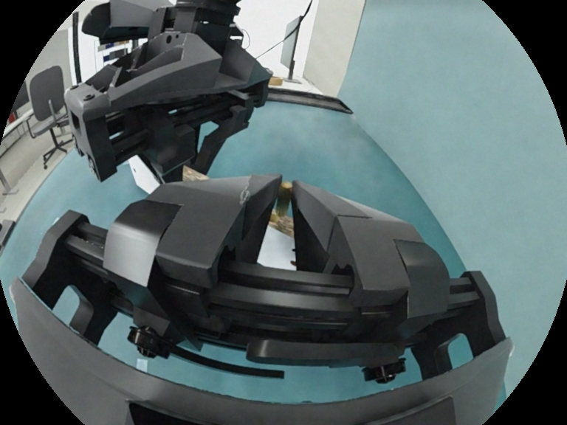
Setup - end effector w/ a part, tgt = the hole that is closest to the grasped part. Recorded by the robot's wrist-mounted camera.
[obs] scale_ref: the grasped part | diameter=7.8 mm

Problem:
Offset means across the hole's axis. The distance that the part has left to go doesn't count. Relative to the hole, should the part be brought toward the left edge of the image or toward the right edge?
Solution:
It should be brought toward the left edge.

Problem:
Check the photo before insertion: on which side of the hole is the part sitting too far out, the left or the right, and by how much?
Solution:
The right, 4.6 mm

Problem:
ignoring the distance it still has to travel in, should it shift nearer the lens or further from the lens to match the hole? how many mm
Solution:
further from the lens, 1.7 mm

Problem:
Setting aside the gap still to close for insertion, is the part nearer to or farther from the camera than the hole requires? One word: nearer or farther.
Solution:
nearer
